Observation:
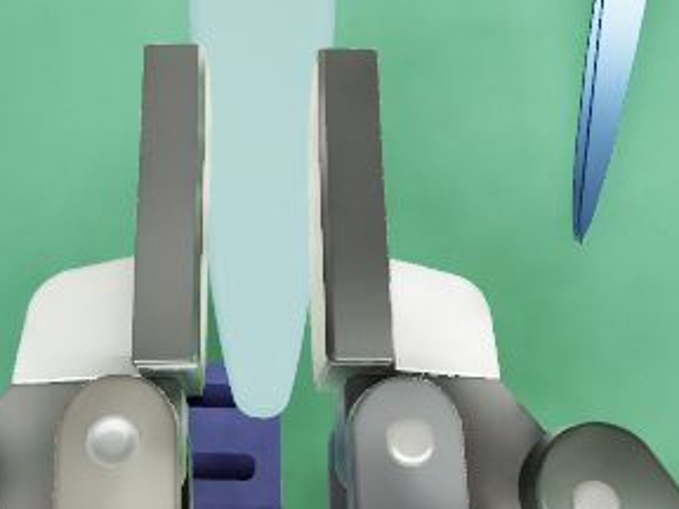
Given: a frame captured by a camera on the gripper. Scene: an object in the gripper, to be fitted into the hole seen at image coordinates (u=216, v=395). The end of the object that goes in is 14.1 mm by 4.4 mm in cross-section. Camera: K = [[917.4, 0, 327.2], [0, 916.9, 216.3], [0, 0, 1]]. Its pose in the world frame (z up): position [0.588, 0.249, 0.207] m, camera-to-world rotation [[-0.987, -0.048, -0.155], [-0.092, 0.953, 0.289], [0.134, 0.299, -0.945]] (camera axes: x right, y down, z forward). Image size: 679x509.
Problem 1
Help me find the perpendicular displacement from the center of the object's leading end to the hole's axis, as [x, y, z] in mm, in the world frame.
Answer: [7.8, -3.2, -5.5]
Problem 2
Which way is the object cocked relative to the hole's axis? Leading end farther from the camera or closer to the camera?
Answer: Closer
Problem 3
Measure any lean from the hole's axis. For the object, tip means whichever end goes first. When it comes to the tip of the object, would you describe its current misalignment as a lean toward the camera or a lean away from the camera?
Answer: Toward
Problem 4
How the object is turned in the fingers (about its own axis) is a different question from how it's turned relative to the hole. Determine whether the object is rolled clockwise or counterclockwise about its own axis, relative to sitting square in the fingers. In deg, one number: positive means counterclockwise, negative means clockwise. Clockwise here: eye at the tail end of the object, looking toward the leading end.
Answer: -3
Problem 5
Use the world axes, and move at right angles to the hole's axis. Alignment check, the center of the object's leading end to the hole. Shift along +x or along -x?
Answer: +x
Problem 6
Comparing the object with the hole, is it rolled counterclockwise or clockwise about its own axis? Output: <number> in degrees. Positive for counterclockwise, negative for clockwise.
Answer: -3
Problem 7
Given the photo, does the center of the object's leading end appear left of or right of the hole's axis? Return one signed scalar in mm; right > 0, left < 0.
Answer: 8.6
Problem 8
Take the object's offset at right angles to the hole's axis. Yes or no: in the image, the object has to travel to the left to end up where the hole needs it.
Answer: Yes
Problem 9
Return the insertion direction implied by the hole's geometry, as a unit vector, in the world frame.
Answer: [0.00, 0.87, -0.50]
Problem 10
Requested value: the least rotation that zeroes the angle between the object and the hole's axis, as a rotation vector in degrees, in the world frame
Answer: [-5, -3, -5]
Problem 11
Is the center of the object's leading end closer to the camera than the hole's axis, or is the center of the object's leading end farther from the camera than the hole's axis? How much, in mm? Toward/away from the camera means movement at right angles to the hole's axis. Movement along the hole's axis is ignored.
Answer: Closer, 5.3 mm
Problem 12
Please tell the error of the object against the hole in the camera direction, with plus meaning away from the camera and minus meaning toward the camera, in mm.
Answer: -5.3 mm
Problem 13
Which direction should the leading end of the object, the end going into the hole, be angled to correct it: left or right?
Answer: left
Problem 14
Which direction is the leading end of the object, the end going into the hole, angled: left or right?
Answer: right
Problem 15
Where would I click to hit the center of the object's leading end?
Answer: (261, 413)
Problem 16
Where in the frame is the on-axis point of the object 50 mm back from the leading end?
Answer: (261, 203)
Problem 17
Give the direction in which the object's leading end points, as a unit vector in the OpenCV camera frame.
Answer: [-0.05, 0.74, 0.67]
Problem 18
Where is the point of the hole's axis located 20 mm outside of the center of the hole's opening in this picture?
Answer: (223, 332)
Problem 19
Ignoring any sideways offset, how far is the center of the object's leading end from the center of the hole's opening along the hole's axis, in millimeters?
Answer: 4.7 mm
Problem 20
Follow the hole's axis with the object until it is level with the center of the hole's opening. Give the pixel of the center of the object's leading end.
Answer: (259, 427)
